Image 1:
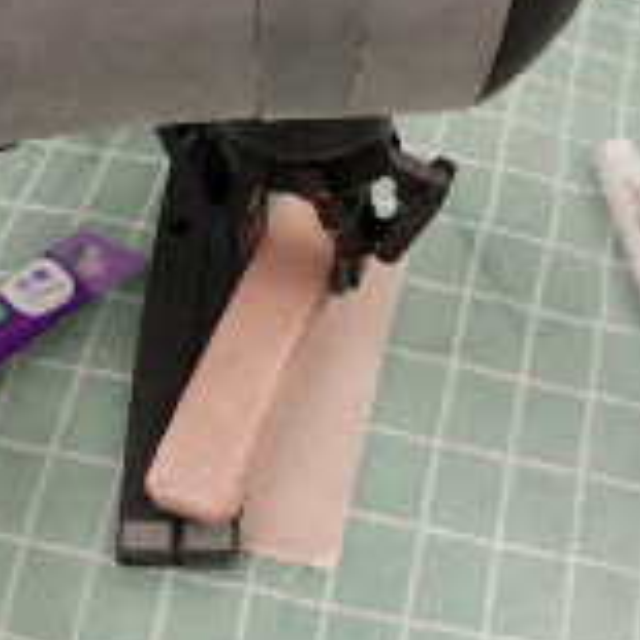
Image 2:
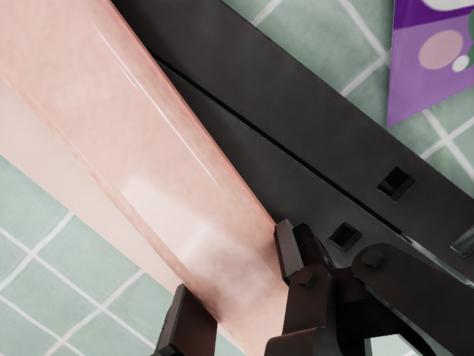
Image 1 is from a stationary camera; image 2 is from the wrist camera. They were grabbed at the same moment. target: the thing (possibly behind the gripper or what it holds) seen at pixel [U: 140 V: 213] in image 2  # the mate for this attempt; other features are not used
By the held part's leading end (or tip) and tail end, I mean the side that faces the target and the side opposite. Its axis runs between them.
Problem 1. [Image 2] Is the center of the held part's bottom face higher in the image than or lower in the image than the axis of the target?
higher

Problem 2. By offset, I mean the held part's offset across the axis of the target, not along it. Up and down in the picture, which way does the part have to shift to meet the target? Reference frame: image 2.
Down

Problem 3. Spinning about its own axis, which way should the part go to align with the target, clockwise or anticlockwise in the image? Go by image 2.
It should go anticlockwise.

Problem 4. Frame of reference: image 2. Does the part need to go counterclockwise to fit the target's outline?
Yes

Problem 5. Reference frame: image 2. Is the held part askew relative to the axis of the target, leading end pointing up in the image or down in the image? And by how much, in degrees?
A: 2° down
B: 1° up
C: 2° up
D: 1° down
A

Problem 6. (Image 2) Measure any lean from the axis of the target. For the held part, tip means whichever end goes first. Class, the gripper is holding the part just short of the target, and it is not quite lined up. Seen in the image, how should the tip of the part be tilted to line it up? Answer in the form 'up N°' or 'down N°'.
up 2°

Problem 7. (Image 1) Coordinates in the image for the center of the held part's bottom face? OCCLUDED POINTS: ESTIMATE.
(263, 340)

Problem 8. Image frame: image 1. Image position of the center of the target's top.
(326, 372)

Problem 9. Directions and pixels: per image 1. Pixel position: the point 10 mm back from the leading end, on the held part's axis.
(262, 330)

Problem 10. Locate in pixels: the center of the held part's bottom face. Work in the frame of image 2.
(182, 185)

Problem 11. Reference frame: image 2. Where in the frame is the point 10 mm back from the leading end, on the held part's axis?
(177, 193)

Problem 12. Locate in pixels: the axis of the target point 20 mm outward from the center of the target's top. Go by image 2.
(125, 233)

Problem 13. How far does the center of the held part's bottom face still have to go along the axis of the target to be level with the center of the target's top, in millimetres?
17.2 mm

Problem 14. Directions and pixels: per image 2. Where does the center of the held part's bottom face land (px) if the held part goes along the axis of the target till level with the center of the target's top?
(189, 172)

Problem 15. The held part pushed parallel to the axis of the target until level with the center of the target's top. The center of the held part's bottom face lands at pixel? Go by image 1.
(264, 356)

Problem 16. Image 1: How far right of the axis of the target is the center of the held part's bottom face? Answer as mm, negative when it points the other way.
-32.6
